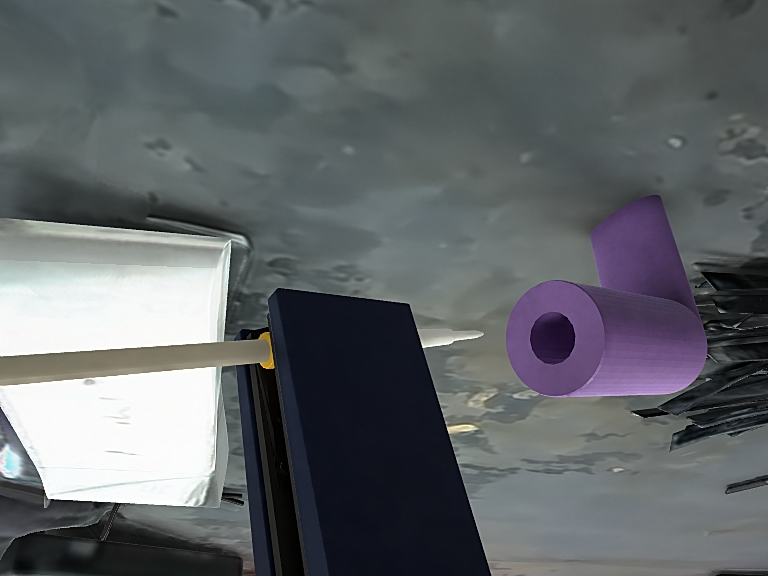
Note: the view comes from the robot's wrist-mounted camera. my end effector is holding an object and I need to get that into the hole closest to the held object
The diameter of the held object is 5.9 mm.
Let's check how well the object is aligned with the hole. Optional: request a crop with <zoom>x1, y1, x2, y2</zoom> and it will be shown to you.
<zoom>370, 210, 600, 440</zoom>
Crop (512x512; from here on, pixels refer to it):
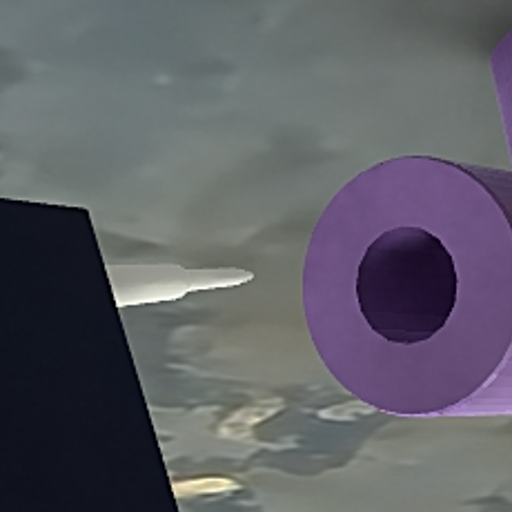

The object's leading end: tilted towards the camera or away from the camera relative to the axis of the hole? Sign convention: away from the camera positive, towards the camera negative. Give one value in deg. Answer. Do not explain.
-3

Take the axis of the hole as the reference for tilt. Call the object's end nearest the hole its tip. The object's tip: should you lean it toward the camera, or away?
away

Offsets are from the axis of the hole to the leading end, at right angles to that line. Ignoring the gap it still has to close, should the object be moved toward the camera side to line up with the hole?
Yes

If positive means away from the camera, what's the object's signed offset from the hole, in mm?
+4.9 mm

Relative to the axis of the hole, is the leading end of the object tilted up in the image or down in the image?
up
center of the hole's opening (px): (405, 284)
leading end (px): (250, 275)
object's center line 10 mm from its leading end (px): (176, 281)
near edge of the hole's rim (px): (457, 288)
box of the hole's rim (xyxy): [356, 226, 456, 343]
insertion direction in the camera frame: [0.74, 0.09, 0.66]
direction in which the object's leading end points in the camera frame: [0.78, -0.01, 0.63]

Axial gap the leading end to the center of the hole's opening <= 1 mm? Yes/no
no
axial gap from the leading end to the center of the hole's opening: 18.3 mm
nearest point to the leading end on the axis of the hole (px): (292, 276)
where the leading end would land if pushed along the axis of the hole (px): (364, 283)
